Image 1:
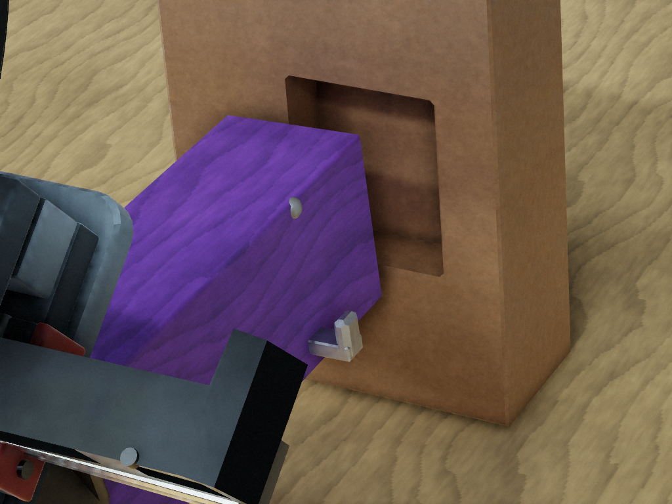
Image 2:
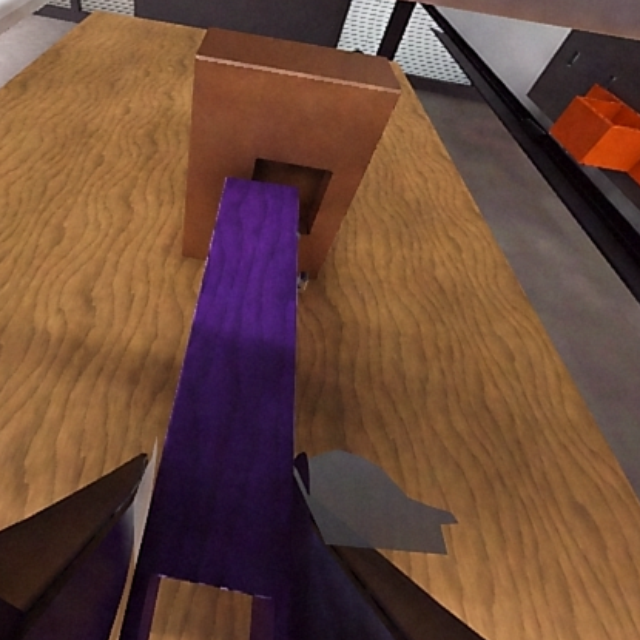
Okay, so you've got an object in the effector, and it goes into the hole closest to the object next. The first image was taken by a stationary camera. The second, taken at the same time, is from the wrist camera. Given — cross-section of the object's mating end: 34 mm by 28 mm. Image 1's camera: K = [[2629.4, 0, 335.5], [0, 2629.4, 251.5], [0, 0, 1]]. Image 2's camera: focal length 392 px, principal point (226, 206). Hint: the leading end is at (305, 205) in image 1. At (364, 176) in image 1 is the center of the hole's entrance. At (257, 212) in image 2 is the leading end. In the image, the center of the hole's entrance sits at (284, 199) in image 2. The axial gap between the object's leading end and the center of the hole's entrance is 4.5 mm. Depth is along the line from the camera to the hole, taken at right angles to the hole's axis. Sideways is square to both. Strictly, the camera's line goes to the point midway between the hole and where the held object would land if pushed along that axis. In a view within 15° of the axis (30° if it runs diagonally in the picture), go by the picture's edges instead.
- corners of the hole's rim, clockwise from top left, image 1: (284, 74), (433, 100), (443, 277), (299, 247)
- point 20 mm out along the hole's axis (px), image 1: (311, 228)
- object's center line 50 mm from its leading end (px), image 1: (158, 349)
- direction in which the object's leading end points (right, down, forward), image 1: [0.48, -0.49, 0.72]
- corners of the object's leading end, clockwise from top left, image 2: (226, 175), (299, 186), (283, 244), (220, 234)
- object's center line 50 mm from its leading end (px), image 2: (243, 320)
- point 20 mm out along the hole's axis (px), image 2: (283, 234)
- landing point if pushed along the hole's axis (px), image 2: (257, 205)
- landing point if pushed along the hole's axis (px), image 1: (317, 193)
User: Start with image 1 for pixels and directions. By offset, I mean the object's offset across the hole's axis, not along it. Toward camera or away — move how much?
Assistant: 10.9 mm toward the camera.
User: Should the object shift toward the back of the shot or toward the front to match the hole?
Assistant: Toward the front
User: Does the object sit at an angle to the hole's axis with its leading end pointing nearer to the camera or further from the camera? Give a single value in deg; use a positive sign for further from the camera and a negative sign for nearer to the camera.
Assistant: -2
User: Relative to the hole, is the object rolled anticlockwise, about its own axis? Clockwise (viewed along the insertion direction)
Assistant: yes
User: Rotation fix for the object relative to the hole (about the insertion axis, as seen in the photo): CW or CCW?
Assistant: CW
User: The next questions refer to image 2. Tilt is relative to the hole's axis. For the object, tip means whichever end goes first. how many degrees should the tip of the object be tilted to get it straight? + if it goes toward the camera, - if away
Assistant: -2°
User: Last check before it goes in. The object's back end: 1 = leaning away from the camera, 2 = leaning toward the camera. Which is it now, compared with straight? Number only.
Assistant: 1
